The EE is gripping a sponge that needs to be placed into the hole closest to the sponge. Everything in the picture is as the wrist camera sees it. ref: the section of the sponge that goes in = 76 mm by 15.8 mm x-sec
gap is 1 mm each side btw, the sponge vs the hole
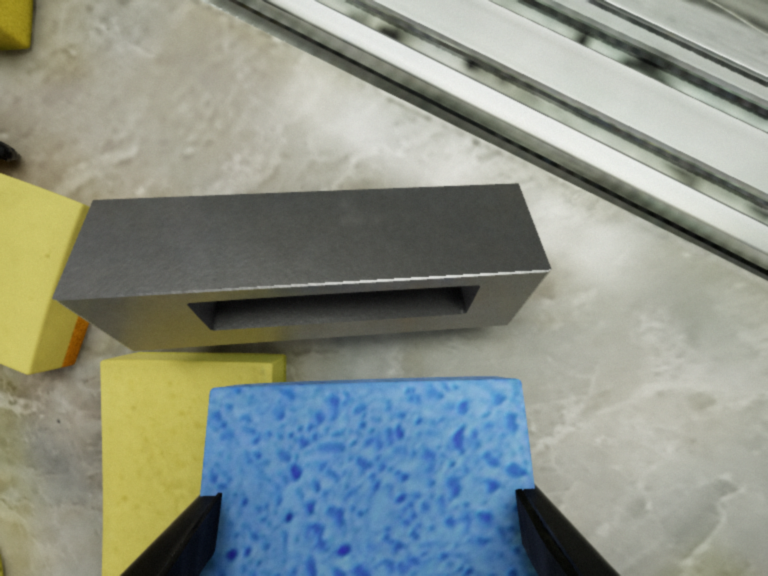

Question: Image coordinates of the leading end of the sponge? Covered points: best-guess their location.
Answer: (368, 378)

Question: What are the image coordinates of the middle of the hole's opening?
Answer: (339, 308)

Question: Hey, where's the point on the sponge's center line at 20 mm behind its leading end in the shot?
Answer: (369, 461)

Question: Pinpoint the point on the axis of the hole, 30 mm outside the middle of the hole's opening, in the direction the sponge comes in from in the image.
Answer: (343, 417)

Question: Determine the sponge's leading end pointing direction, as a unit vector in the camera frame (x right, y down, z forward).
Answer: [-0.03, -0.97, 0.25]

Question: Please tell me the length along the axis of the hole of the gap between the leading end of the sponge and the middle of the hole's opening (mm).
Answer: 20

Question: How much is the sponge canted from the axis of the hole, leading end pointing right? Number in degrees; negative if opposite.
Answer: +2

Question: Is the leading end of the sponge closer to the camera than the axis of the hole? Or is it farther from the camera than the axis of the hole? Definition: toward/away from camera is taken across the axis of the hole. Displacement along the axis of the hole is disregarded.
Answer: Farther

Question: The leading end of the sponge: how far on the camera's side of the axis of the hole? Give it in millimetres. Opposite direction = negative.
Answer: -2

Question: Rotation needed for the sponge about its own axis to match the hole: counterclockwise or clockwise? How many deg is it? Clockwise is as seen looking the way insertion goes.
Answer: 1 degree clockwise

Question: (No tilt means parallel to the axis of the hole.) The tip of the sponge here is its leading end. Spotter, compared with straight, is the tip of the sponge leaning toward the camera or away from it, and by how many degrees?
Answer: Toward the camera, 16°
